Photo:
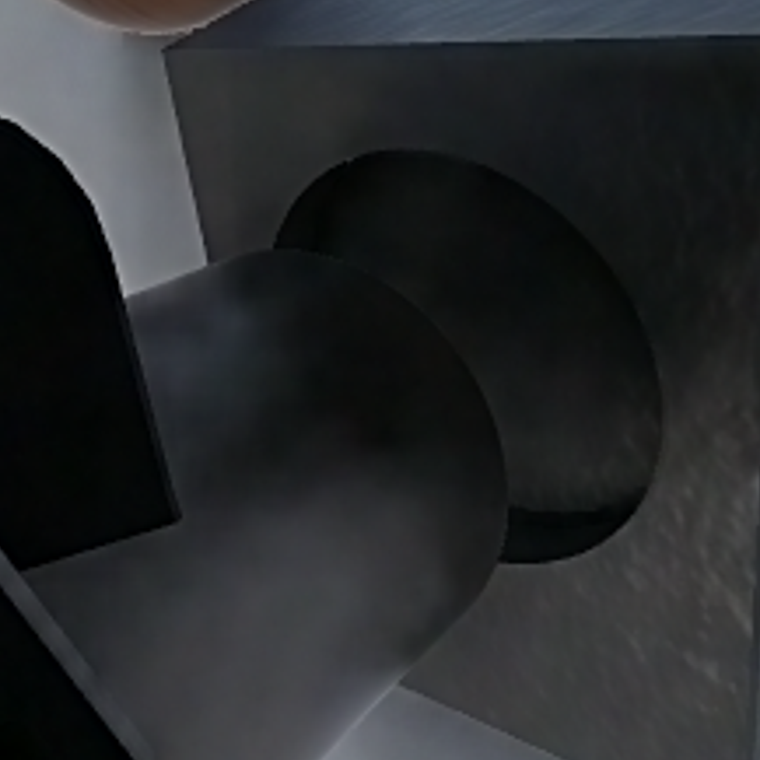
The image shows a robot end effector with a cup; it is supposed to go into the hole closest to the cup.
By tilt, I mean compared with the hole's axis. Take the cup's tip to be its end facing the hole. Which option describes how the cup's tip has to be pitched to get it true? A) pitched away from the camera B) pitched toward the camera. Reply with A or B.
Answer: B

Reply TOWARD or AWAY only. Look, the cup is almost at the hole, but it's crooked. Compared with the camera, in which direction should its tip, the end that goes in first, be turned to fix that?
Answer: TOWARD

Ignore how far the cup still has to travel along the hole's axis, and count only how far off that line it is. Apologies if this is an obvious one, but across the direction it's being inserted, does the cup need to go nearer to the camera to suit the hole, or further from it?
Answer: nearer

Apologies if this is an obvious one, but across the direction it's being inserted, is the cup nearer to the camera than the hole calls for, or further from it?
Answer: further

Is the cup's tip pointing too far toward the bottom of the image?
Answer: Yes

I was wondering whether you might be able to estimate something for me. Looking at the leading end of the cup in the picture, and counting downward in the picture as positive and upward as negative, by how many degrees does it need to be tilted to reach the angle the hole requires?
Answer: -2.5°
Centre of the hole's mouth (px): (439, 371)
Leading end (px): (313, 454)
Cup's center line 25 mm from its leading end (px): (202, 527)
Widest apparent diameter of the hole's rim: 462 px
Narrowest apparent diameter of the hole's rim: 338 px
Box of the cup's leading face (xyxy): [156, 247, 514, 639]
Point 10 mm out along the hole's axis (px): (392, 406)
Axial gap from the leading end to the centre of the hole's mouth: 16.2 mm
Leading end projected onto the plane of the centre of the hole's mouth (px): (387, 400)
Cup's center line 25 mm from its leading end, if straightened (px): (192, 544)
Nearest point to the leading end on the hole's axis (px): (362, 429)
